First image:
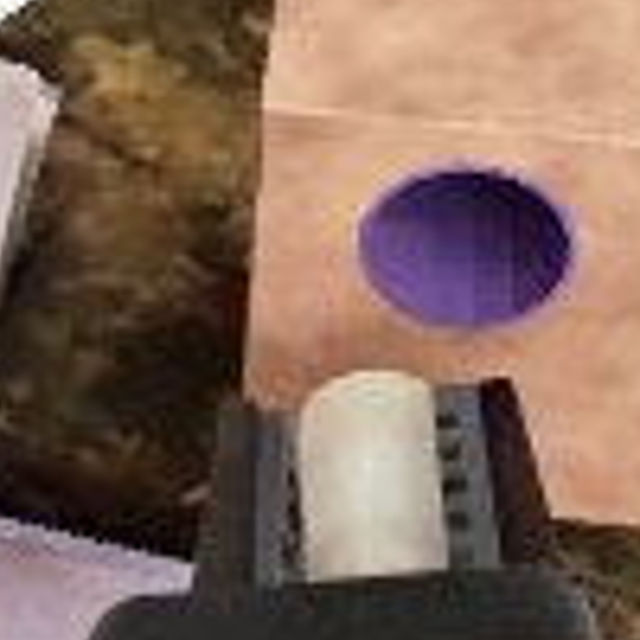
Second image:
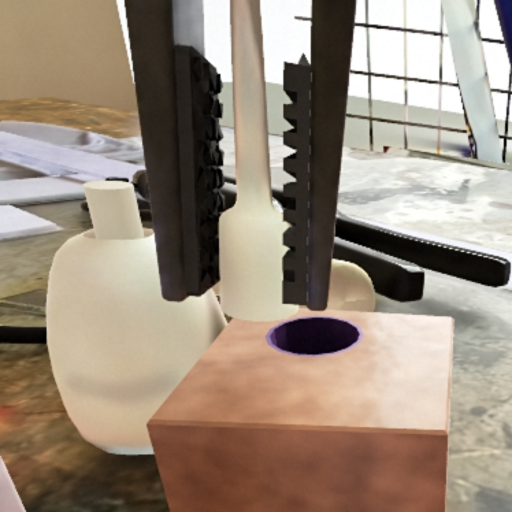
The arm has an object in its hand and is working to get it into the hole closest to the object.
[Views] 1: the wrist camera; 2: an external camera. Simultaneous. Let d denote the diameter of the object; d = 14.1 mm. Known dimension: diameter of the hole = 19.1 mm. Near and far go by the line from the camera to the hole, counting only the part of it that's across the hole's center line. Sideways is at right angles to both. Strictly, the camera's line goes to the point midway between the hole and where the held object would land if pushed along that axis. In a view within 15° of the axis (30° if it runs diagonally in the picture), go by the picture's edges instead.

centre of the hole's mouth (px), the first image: (467, 249)
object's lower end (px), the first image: (375, 427)
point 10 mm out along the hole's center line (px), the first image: (468, 330)
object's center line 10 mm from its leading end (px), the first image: (379, 518)
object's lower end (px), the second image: (260, 307)
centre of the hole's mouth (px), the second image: (315, 335)
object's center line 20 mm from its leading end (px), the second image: (255, 205)
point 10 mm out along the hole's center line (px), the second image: (312, 293)
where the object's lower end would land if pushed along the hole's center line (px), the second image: (267, 358)
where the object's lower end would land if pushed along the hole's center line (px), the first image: (380, 333)
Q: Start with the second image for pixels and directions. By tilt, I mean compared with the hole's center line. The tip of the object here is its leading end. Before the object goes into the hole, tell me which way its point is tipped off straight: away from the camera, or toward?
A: Toward
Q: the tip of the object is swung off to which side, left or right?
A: left
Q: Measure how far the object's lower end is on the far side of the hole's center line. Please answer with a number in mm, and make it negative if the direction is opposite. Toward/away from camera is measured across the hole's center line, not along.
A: -9.5
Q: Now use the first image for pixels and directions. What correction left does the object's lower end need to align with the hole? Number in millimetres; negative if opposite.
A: -8.2
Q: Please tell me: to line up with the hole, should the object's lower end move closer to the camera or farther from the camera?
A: closer
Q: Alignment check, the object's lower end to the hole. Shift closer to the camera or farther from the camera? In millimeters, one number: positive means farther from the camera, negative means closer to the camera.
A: -11.4
